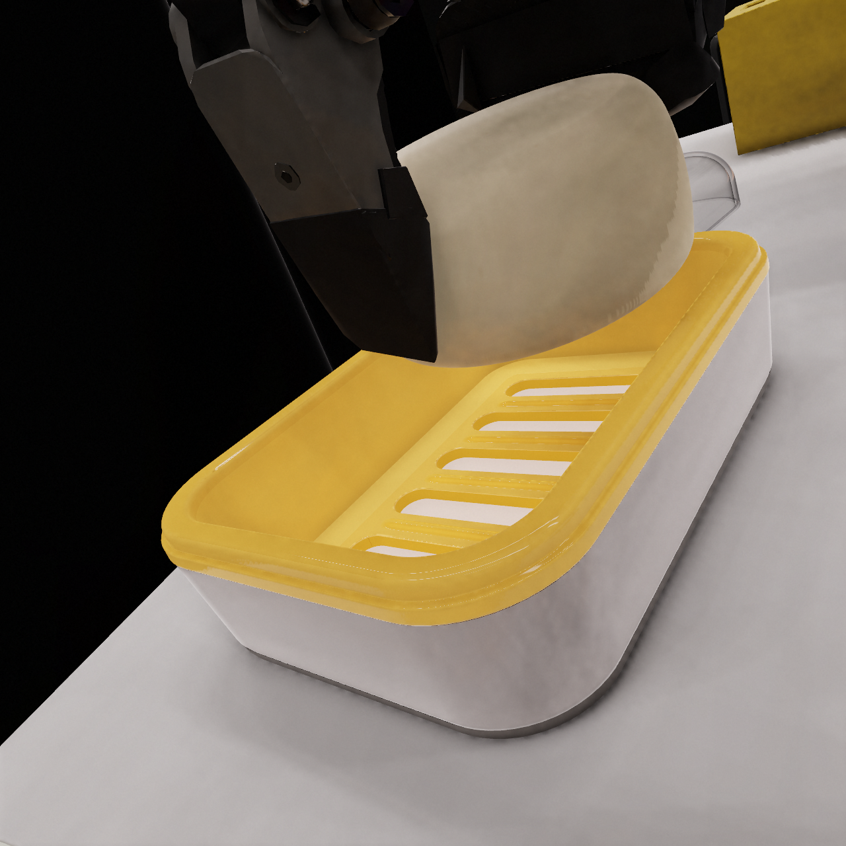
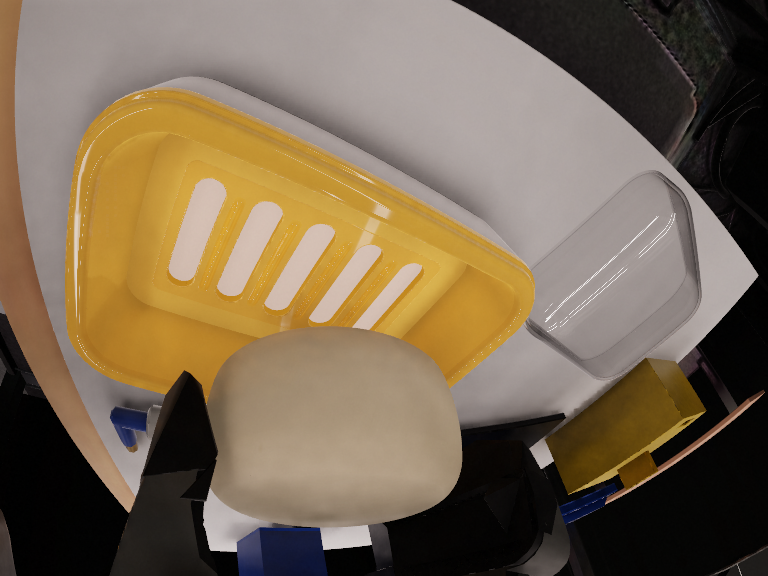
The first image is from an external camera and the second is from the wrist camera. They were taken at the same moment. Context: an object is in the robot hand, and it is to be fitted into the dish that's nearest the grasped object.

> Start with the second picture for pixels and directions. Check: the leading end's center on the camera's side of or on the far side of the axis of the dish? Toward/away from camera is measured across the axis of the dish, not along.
Far side
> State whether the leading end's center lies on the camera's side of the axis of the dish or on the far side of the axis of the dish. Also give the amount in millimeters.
Far side, 16.0 mm
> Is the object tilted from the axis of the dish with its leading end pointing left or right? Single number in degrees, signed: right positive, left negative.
6
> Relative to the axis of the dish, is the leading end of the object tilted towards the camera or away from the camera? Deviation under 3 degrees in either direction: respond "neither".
neither
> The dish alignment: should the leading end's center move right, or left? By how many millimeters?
Left, 6.9 mm
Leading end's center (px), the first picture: (533, 288)
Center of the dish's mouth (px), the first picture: (473, 359)
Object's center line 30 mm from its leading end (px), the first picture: (486, 149)
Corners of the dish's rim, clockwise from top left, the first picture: (153, 513), (467, 275), (749, 227), (488, 570)
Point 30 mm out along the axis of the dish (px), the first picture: (424, 225)
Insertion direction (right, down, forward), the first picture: [0.35, 0.85, 0.40]
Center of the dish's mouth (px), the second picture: (299, 339)
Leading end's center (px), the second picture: (330, 396)
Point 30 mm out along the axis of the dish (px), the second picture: (308, 443)
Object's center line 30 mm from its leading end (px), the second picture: (333, 496)
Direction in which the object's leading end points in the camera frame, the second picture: [-0.10, -0.67, 0.73]
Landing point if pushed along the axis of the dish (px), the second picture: (326, 370)
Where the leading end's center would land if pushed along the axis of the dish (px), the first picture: (544, 326)
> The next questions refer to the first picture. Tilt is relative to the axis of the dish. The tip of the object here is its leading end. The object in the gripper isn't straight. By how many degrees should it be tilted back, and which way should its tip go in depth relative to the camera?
6°, tip toward the camera
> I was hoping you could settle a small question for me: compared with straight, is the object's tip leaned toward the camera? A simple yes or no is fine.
No
